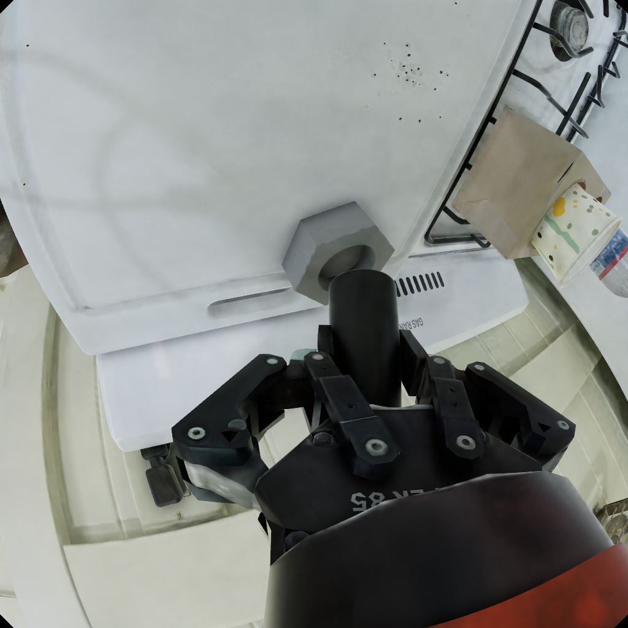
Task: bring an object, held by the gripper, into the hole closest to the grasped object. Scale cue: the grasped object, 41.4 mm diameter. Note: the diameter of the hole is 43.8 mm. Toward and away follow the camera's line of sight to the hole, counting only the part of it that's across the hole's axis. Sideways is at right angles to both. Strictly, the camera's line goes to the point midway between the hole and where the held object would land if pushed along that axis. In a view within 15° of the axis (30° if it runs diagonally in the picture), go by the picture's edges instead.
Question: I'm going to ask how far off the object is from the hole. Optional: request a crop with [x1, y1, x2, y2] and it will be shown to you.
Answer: [260, 170, 510, 420]
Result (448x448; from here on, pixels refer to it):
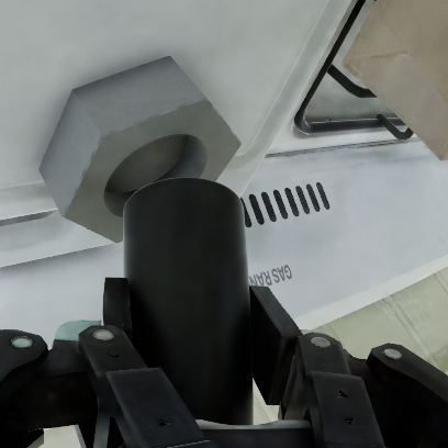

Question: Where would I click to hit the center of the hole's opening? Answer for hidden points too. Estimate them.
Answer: (157,178)

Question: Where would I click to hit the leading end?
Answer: (183,209)

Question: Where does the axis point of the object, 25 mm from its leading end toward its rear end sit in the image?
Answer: (185,275)

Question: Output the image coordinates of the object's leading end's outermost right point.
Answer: (241,197)

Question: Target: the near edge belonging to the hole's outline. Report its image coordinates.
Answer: (137,149)

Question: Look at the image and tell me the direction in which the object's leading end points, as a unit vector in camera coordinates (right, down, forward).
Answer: [0.05, -0.89, 0.46]

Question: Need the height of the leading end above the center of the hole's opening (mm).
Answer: 21.1

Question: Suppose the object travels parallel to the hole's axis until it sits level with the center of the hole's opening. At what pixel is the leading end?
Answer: (155,167)

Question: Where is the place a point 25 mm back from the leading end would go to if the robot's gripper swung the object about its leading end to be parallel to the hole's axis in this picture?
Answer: (220,267)

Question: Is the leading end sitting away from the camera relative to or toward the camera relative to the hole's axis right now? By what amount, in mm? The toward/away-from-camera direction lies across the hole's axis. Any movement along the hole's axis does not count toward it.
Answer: 6.9 mm toward

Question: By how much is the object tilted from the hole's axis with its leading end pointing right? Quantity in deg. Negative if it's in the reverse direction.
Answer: 26
